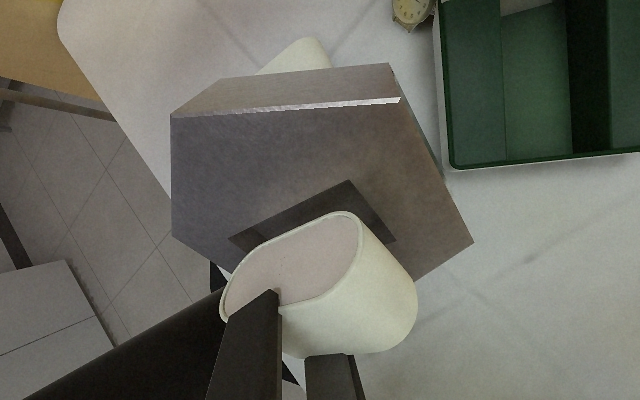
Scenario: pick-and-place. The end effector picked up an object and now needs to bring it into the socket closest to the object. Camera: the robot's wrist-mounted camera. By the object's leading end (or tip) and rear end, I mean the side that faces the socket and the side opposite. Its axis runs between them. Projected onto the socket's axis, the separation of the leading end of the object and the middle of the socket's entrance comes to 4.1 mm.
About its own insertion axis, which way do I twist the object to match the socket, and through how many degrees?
Clockwise, through 2 degrees.
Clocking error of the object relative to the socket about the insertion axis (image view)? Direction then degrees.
CCW 2 deg
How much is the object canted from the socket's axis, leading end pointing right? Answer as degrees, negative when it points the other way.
1
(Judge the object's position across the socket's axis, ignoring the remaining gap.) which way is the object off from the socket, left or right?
right
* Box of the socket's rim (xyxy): [226, 178, 398, 277]
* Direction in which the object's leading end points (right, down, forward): [0.13, -0.66, 0.74]
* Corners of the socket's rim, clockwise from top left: [226, 238], [349, 178], [398, 241], [280, 277]
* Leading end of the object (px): [319, 253]
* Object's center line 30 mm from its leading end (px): [309, 314]
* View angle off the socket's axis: 52°
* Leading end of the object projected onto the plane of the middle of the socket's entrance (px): [320, 246]
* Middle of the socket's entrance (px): [306, 239]
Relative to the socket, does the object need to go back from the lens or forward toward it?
Forward toward the lens, 4 mm.
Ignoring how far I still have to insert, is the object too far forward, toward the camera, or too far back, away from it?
It's too far back.
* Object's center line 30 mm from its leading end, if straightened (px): [310, 314]
